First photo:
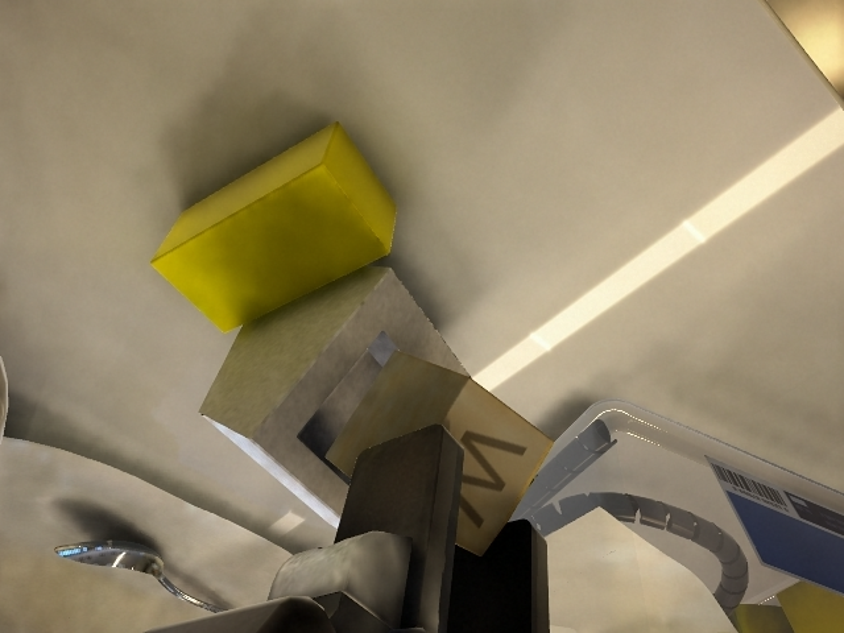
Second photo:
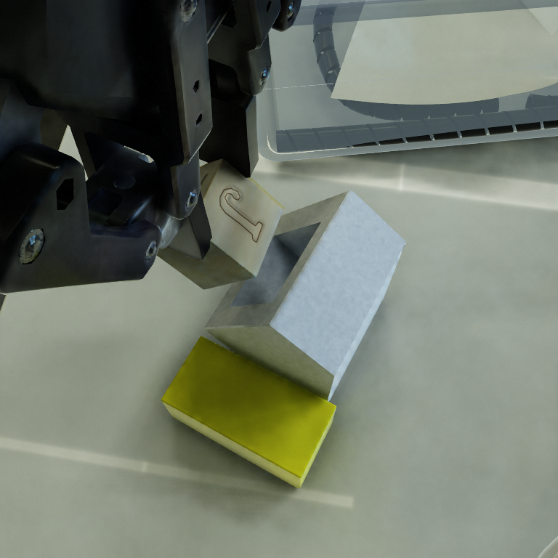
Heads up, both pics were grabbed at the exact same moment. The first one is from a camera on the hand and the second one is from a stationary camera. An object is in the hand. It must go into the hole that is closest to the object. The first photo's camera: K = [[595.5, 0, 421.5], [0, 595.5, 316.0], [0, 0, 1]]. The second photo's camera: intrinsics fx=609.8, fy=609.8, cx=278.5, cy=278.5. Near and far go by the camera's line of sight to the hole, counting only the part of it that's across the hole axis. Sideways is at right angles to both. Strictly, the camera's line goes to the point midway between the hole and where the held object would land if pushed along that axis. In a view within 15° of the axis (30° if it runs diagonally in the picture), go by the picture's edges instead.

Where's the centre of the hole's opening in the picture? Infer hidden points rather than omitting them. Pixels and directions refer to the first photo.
(380, 422)

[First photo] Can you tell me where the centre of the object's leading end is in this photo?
(404, 429)

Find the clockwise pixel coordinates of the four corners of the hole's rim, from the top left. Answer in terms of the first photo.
(382, 328), (448, 410), (378, 513), (295, 436)

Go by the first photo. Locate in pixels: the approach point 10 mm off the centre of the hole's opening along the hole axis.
(404, 430)

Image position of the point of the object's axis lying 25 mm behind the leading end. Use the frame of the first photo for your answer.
(464, 468)

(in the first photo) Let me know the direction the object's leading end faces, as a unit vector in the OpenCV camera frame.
[-0.53, -0.17, 0.83]

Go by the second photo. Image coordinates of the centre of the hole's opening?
(273, 265)

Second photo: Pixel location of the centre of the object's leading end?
(243, 249)

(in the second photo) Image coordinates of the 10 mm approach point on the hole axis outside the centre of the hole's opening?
(253, 249)

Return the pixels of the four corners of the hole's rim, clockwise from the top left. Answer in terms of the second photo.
(274, 235), (322, 220), (272, 302), (228, 307)

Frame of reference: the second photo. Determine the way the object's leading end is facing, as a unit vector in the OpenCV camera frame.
[0.66, 0.56, 0.51]

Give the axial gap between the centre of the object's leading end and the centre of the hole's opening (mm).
13.2 mm

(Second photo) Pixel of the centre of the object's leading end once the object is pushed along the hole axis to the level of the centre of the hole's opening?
(270, 272)

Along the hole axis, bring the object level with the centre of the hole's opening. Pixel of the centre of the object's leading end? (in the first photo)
(371, 418)

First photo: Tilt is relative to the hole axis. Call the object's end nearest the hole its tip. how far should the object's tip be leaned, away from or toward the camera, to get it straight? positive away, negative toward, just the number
-7°

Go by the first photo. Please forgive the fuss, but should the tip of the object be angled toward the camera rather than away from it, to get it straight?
Yes

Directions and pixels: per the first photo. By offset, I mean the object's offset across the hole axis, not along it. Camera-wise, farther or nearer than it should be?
Nearer

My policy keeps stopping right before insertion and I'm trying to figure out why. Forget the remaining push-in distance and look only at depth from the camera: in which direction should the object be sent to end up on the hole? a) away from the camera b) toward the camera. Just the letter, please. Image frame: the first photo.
a

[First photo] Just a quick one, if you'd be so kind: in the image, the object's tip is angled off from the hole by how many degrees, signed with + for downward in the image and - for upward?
-8°

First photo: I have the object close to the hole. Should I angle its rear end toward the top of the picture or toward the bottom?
Top

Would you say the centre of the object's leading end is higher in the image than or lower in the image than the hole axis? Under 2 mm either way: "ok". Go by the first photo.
ok

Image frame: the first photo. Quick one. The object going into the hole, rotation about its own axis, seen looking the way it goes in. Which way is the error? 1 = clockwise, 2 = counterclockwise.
2

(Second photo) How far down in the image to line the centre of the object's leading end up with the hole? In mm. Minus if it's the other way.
-2.4
